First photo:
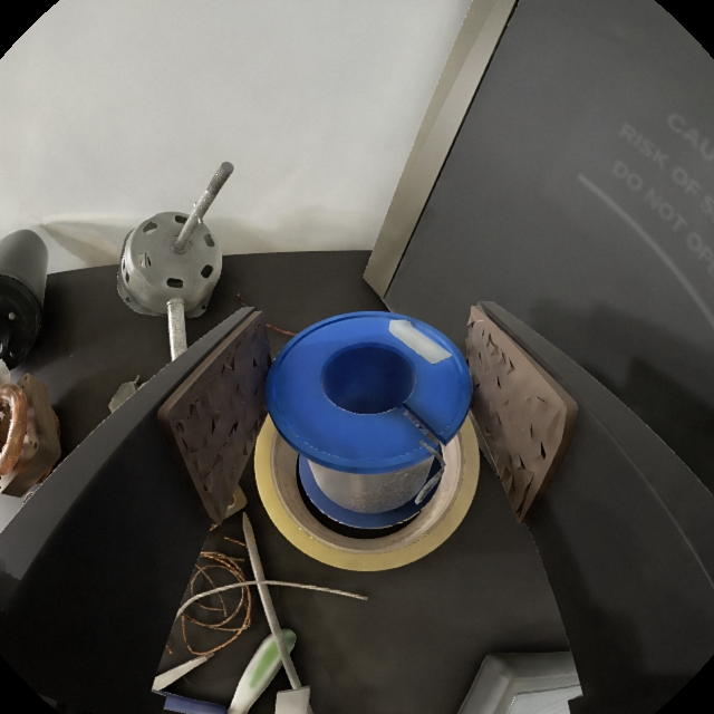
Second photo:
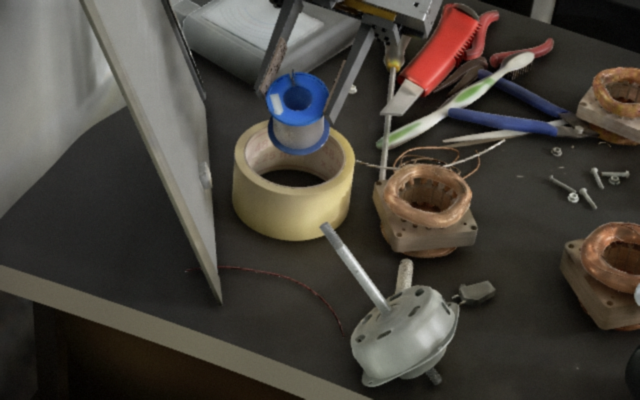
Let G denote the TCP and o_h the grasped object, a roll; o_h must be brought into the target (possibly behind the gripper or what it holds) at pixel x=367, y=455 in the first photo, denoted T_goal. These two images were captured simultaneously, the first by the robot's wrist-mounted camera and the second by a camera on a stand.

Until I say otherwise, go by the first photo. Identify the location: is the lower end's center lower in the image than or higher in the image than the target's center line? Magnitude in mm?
Lower, 5 mm

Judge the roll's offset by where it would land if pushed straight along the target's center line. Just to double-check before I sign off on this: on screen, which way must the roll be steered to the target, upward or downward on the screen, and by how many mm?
Upward, 5 mm

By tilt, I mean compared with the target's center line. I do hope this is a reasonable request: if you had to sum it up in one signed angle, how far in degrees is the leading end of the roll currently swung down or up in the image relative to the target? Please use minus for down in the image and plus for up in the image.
-19°

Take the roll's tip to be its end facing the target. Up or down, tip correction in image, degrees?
Up 19°

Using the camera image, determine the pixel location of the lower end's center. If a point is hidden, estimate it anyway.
(371, 460)

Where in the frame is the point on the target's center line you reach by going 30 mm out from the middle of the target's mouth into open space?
(369, 441)

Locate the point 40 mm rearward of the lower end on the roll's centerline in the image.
(368, 385)

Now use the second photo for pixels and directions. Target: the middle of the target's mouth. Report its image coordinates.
(294, 154)

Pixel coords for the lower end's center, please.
(298, 129)

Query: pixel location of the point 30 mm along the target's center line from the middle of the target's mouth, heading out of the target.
(297, 125)

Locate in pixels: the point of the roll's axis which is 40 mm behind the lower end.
(297, 101)

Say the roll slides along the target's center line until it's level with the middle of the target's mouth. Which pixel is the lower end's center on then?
(296, 151)

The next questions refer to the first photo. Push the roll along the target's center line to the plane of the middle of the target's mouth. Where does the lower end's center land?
(369, 467)
